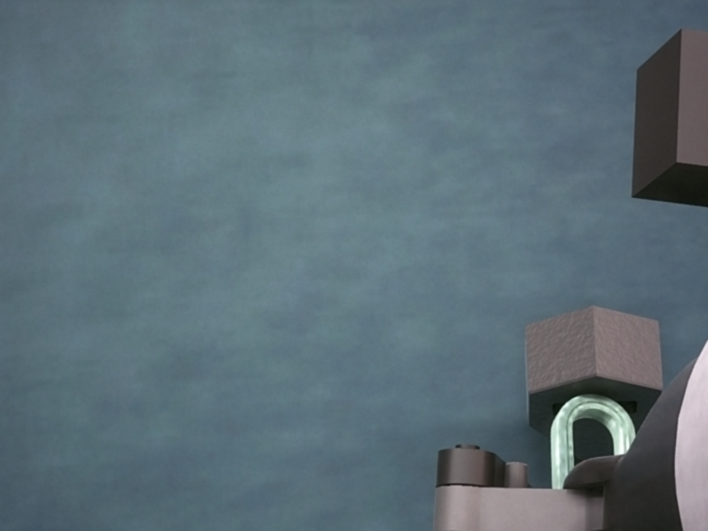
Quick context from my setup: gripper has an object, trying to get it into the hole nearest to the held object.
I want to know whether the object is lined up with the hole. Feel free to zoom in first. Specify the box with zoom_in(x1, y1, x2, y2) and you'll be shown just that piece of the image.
zoom_in(510, 330, 670, 490)
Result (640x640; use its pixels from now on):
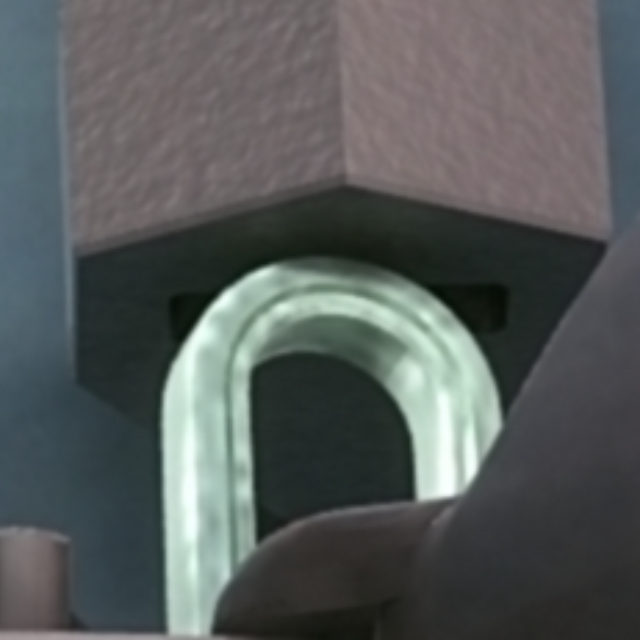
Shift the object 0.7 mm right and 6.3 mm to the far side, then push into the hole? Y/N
No. Tilt the object's rear end 2 degrees to the far side, pivoting on its leading end. Twist it 16 degrees counterclockwise, as seen from its rear end. Then make that move, and slide it straight in.
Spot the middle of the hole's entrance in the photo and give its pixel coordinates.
[338, 313]
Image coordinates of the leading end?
[324, 276]
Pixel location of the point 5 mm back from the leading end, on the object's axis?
[328, 348]
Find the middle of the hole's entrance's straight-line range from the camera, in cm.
66.3 cm
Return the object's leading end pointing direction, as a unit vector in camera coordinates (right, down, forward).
[0.00, -0.86, 0.50]
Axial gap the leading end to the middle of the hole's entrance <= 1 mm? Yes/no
Yes
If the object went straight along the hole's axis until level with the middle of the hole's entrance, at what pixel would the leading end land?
[324, 271]
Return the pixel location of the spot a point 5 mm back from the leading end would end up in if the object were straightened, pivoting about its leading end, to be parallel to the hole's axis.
[328, 349]
